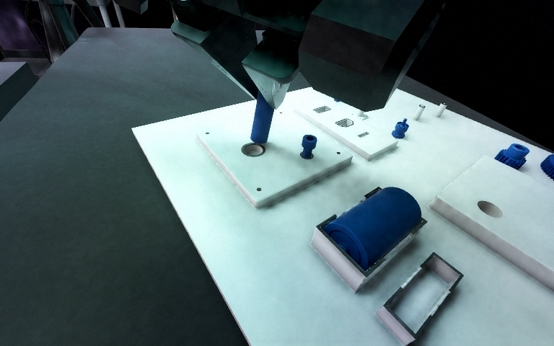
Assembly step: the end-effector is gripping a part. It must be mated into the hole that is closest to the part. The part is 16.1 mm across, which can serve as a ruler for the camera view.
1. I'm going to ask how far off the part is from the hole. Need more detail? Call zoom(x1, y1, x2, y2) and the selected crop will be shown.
zoom(210, 80, 310, 180)
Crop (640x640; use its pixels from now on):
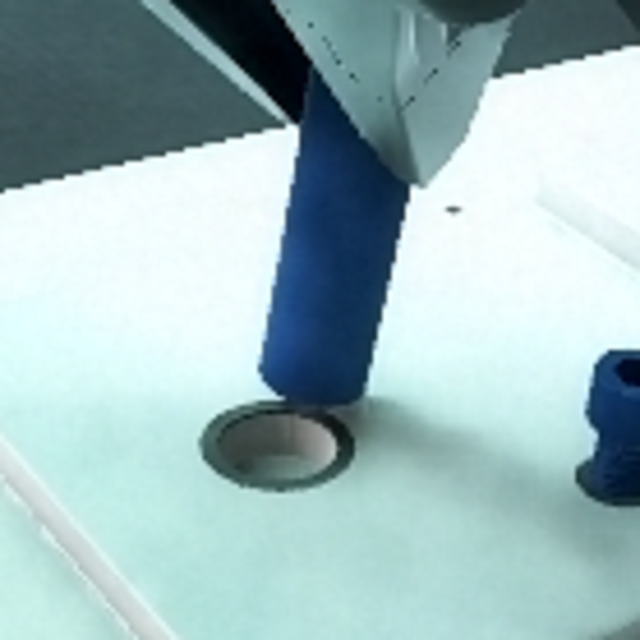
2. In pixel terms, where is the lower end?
(311, 380)
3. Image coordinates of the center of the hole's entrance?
(277, 444)
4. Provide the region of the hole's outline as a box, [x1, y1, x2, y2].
[217, 410, 337, 480]
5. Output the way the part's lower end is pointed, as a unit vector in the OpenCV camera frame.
[-0.22, 0.76, 0.61]
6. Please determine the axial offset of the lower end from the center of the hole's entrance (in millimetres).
4.7 mm
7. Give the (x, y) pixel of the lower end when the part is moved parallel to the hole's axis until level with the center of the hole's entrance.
(310, 406)
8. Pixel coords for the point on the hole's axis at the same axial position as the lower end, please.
(278, 417)
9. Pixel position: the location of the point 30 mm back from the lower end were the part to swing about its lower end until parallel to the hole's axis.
(319, 191)
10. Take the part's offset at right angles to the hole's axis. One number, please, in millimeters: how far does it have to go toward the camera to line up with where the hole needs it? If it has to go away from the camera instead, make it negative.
+9.9 mm
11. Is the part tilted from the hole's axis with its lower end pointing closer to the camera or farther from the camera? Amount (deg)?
Closer, 2.3 degrees
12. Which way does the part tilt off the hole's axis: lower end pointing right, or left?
Left
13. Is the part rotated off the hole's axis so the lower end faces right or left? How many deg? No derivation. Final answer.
Left, 7.9 degrees
